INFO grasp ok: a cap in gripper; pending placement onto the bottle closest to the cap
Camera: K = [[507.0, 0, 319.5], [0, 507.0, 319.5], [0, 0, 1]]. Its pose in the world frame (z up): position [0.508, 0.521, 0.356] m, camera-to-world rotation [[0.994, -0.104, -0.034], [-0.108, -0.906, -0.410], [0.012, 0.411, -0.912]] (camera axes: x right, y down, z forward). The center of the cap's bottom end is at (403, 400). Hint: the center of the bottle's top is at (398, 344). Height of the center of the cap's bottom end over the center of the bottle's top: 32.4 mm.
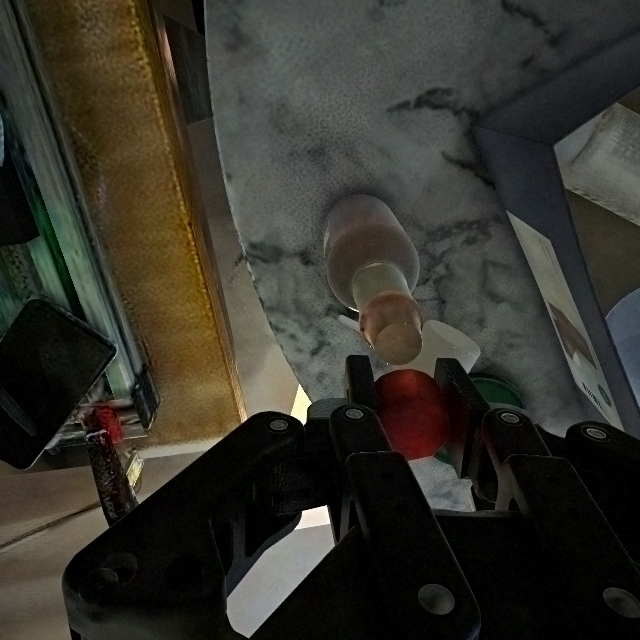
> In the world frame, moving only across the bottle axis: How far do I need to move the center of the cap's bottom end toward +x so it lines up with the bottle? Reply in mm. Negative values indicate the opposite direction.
3.6
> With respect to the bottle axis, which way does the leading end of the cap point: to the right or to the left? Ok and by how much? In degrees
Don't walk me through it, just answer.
Right, 3 degrees
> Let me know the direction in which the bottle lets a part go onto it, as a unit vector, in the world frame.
[0.00, 0.00, -1.00]
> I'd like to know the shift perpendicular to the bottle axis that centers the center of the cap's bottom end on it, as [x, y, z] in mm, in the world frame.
[3.6, 2.8, 0.0]
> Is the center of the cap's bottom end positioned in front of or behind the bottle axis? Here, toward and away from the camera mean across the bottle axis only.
Behind
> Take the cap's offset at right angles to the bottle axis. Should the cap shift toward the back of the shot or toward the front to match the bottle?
Toward the front
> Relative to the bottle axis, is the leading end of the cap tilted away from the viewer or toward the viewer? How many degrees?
Toward, 6 degrees
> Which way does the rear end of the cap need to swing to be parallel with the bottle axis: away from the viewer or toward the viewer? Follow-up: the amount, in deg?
Toward, 6 degrees
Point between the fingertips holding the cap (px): (397, 383)
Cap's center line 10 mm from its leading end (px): (407, 421)
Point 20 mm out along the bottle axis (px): (407, 371)
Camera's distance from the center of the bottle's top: 19.2 cm
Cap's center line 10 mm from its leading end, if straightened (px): (408, 418)
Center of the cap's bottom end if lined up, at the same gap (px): (414, 391)
